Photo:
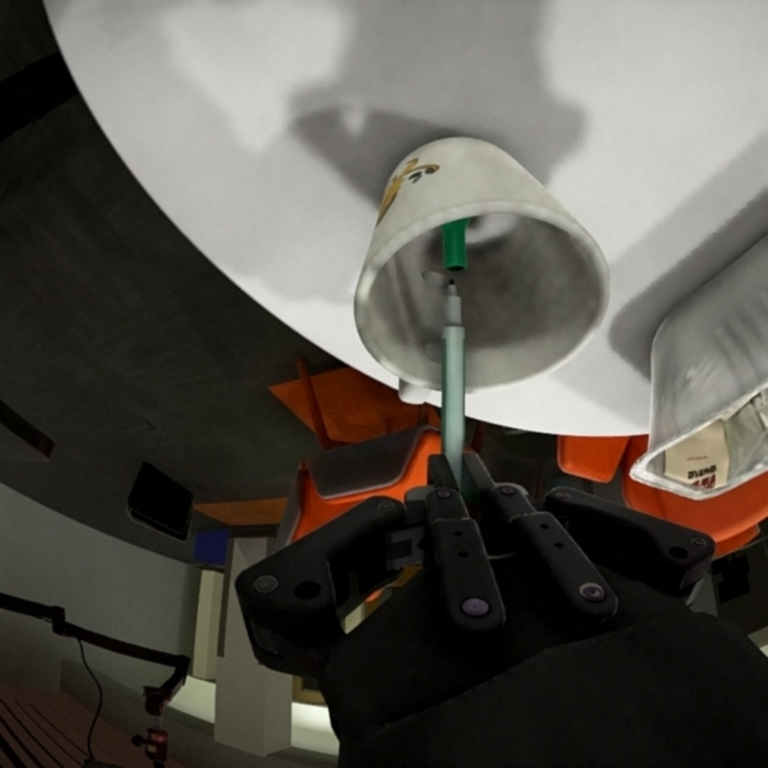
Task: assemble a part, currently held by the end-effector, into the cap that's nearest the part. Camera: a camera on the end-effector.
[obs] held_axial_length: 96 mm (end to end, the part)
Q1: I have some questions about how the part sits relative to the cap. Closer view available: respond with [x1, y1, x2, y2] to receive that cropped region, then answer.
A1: [400, 240, 520, 360]
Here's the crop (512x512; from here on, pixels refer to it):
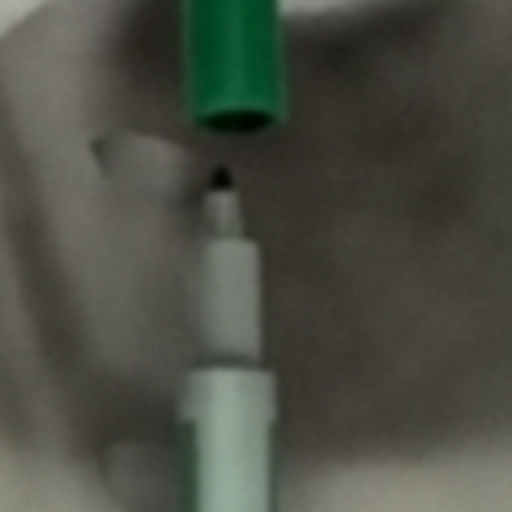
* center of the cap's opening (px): (237, 121)
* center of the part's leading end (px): (220, 165)
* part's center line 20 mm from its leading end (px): (225, 360)
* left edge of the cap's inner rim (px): (202, 122)
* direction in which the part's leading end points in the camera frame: [0.00, -1.00, -0.03]
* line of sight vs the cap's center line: 70°
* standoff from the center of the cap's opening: 6 mm
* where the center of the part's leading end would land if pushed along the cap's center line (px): (218, 110)
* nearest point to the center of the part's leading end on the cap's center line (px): (239, 175)
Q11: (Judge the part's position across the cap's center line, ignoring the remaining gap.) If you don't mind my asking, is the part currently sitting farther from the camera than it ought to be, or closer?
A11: closer
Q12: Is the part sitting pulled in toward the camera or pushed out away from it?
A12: Pulled in toward the camera, 4 mm.
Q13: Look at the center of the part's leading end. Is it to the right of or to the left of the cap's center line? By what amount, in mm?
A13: 2 mm left
